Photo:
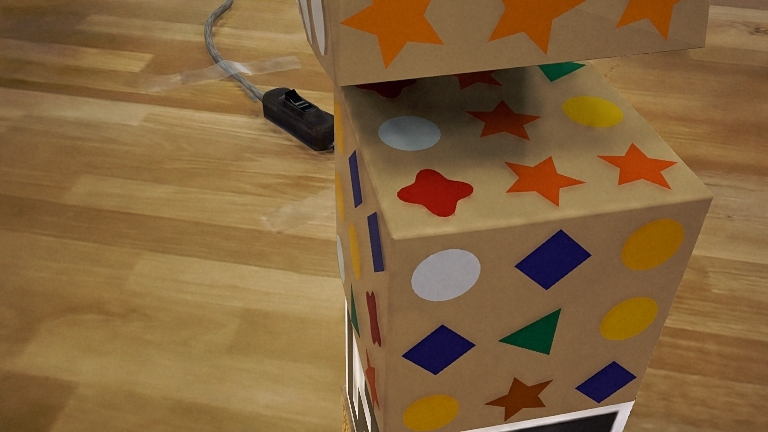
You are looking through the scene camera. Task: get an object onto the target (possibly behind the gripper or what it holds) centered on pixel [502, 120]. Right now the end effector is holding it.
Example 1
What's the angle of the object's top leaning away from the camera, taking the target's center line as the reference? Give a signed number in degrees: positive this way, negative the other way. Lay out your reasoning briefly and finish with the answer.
If it were straight, the object would be seen about 64° from end-on
It's seen about 82° from end-on
Its top leans 82 - 64 = 18° farther from the camera, so its bottom points closer to the camera
Answer: 18
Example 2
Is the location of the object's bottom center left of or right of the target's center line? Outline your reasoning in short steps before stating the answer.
Bottom at (473,44), target at (502,120)
Gap along the axis ≈ 14.8 mm
Pushed straight on, it lands at (465,116)
Its miss has a component of 37.8 px left
Scale that way ≈ 5.29 px/mm
Offset = 37.8 / 5.29 = 7.1 mm
Answer: left
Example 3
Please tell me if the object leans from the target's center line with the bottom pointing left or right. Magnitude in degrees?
9° right
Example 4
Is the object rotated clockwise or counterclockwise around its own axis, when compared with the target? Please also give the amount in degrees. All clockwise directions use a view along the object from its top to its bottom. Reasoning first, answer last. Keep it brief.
Across its bottom, its midline runs from (315,61) to (621,29)
Matched to the target, that would run from (315,61) to (619,29)
So it's rolled about 1° clockwise
Answer: 1° clockwise
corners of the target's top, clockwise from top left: (330,63), (578,42), (721,193), (391,236)
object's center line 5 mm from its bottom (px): (472,15)
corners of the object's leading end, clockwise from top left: (301,41), (558,16), (714,49), (336,90)
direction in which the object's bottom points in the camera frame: [0.07, 0.93, 0.36]
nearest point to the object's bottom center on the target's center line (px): (513,49)
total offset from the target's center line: 7.1 mm
